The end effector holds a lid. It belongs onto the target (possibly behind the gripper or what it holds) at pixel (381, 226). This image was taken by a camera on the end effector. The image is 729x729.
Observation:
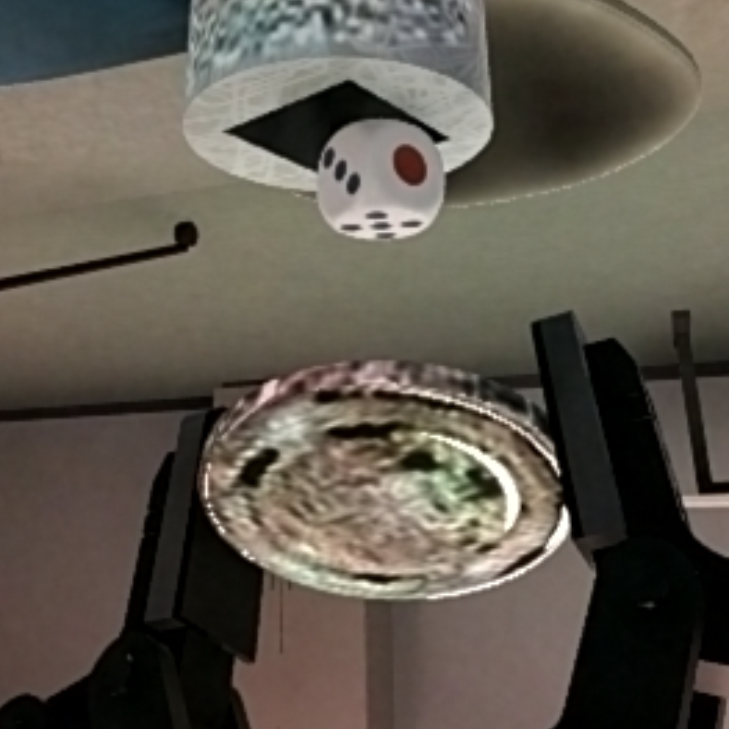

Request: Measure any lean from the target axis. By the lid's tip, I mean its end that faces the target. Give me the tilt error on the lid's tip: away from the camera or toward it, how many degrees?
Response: Away from the camera, 31°
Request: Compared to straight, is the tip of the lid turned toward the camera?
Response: No
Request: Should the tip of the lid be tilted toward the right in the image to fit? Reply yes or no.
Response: no
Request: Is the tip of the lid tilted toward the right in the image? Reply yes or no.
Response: yes
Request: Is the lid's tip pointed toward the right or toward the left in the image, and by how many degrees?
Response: Toward the right, 2°
